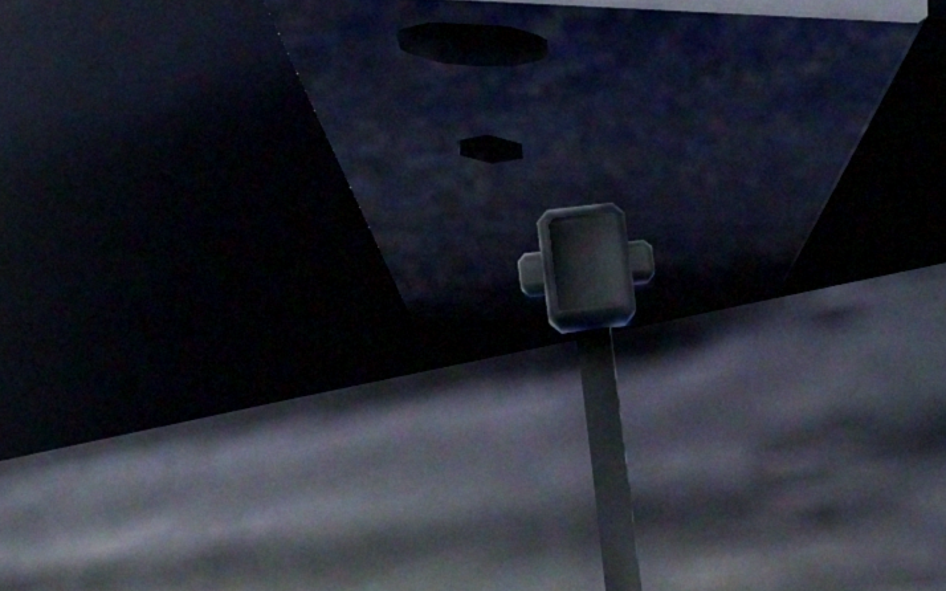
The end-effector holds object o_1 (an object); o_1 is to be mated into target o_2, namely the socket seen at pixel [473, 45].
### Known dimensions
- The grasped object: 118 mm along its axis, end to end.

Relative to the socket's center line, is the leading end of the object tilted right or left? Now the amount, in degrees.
7° left

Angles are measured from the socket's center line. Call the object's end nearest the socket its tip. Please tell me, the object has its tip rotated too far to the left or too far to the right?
Too far to the left.

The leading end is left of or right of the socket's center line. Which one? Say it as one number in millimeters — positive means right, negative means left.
9.6

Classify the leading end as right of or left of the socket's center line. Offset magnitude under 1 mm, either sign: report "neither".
right

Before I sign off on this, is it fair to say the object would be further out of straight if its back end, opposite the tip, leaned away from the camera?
Yes

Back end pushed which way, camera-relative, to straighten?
Toward the camera.
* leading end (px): (580, 209)
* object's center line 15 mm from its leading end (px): (592, 392)
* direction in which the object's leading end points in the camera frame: [-0.07, -0.99, 0.11]
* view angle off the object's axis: 77°
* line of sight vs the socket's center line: 63°
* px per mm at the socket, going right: 11.9
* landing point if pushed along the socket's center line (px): (587, 49)
